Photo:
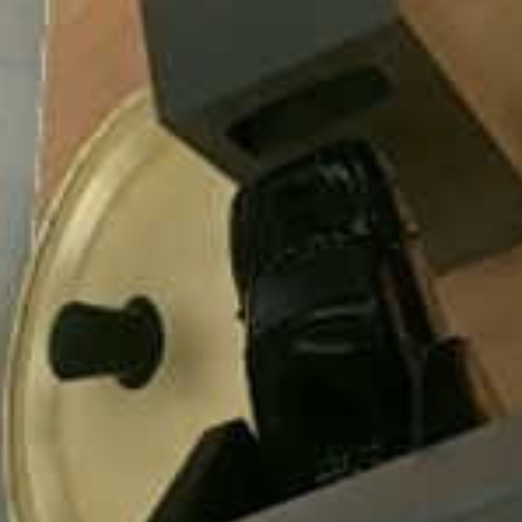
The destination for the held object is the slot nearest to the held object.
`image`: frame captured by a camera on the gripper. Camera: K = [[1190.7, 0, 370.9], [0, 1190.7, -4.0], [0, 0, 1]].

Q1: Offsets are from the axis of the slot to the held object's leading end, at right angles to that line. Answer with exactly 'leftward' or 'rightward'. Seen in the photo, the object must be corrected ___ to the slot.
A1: rightward

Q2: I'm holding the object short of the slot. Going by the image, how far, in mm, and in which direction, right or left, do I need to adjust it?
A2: 3 mm, right
